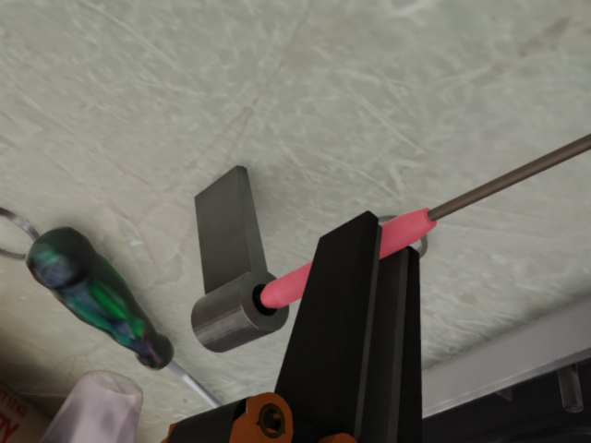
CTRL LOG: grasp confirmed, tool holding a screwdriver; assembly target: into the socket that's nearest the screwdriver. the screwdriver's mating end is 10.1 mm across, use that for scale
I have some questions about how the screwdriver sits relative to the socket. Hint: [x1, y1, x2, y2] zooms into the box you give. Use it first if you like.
[210, 240, 330, 360]
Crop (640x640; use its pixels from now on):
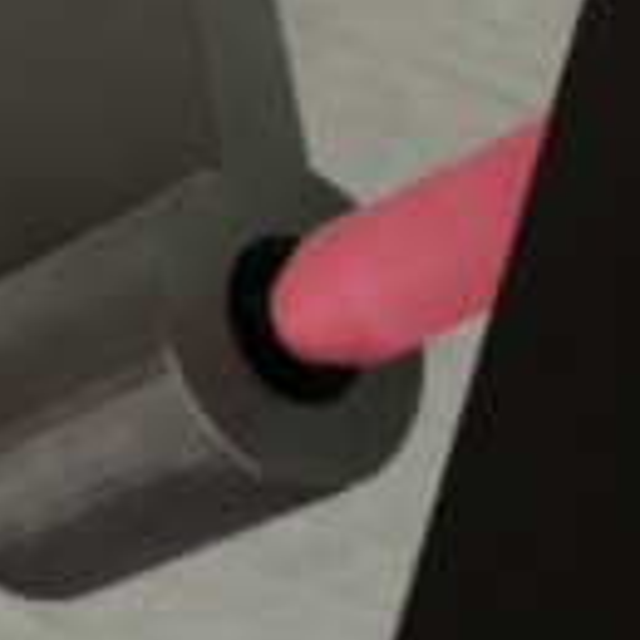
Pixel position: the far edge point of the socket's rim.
[354, 292]
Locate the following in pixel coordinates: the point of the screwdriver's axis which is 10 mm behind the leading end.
[406, 268]
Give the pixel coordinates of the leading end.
[308, 315]
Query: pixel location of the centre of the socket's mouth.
[297, 319]
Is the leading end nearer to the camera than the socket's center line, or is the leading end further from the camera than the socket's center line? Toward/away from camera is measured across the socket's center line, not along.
nearer
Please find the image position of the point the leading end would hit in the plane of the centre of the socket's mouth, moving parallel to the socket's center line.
[253, 341]
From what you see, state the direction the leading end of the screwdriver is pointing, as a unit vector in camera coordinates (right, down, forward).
[-0.68, 0.40, 0.62]
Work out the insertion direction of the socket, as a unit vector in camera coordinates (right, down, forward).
[-0.67, 0.39, 0.62]
